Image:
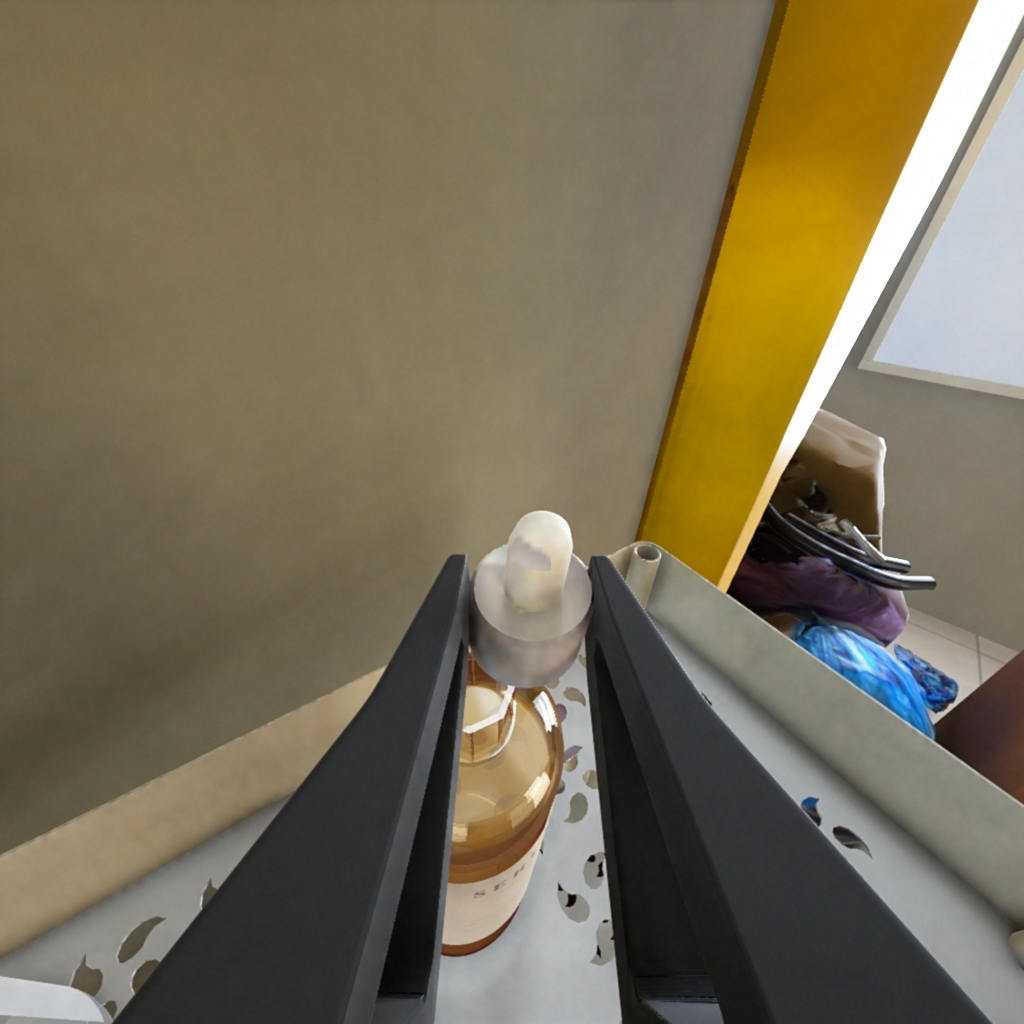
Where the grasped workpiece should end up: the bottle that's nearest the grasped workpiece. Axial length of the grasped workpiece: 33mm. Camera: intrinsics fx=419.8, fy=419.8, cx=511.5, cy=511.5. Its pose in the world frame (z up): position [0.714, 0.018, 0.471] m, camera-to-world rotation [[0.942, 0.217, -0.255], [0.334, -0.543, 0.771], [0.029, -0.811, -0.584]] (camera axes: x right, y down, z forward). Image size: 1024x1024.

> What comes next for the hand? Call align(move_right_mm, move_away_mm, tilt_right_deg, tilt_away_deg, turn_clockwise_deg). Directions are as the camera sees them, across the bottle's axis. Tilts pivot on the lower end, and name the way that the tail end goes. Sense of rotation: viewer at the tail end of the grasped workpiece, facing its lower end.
align(-11.7, -4.1, 2, 12, 0)
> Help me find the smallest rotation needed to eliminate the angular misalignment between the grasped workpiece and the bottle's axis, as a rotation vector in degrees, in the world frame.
[-12, -3, 0]
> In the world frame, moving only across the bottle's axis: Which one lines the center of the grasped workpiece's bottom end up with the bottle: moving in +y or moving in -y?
-y
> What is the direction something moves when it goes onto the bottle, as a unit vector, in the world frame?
[0.00, 0.00, -1.00]
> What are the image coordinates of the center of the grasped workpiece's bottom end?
(524, 629)
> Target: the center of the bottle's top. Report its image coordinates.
(471, 688)
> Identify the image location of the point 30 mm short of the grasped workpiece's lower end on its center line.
(529, 543)
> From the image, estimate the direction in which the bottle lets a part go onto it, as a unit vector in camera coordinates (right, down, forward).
[-0.03, 0.81, 0.58]
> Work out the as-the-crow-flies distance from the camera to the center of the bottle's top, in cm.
10.4 cm
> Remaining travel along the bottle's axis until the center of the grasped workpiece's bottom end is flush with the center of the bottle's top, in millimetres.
15 mm
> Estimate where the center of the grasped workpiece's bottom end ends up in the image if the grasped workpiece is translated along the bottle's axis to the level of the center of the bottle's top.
(521, 672)
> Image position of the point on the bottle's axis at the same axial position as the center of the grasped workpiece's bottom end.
(468, 645)
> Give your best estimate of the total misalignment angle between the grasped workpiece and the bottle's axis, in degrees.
12 degrees
